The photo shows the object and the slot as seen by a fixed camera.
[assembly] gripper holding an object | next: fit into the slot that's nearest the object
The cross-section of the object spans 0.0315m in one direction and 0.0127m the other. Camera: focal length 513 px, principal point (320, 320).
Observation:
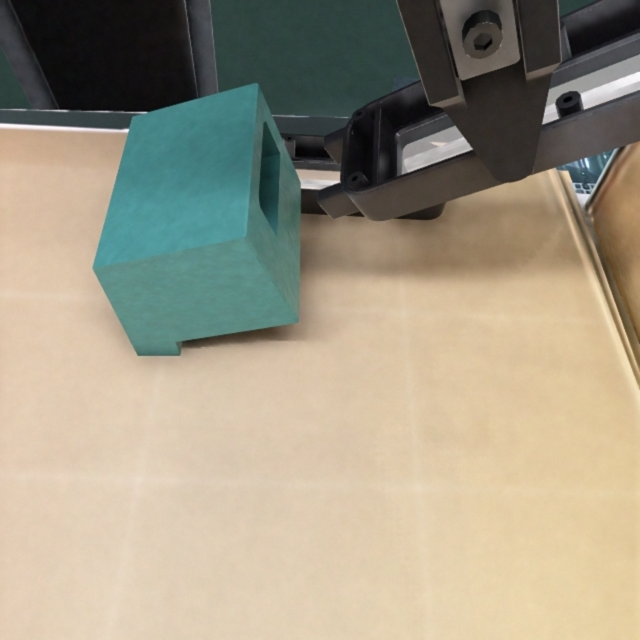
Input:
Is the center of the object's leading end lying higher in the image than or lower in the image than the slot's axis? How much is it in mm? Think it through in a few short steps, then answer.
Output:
Leading end at (327, 177), slot at (270, 176)
Gap along the axis ≈ 14.7 mm
Pushed straight in, it lands at (276, 188)
Its miss has a component of 13.4 px down in the image
Scale that way ≈ 3.76 px/mm
Offset = 13.4 / 3.76 = 3.6 mm
Answer: lower, 3.6 mm
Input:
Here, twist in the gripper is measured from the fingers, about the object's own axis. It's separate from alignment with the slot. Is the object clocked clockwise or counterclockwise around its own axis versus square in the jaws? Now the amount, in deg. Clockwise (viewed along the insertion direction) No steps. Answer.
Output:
counterclockwise, 1 degree
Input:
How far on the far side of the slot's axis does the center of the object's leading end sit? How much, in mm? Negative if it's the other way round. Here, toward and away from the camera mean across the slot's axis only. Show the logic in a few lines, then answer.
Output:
Leading end at (327, 177), slot at (270, 176)
Gap along the axis ≈ 14.7 mm
Pushed straight in, it lands at (276, 188)
Its miss has a component of 3.6 px away from the camera
Scale that way ≈ 0.97 px/mm
Offset = 3.6 / 0.97 = 3.7 mm
Answer: 3.7
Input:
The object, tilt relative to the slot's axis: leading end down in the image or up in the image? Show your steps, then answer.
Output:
Leading end at (327, 177)
50 mm back along its center line: (516, 104)
If it were straight, that would be at (519, 134)
The difference has a component of 29.5 px up in the image
At about 4.41 px/mm, that's 29.5 / 4.41 = 6.7 mm
Its rear end leans asin(6.7 / 50) = 8° that way, so its leading end points down in the image
Answer: down
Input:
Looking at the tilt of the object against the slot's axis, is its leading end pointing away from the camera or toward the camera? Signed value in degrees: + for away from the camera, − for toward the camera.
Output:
15
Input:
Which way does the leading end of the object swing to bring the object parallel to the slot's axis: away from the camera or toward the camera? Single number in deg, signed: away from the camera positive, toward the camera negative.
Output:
-15
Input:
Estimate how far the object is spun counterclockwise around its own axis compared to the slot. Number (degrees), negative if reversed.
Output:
1
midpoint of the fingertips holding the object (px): (515, 123)
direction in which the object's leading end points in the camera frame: [-0.84, 0.19, 0.50]
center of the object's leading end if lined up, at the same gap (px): (322, 164)
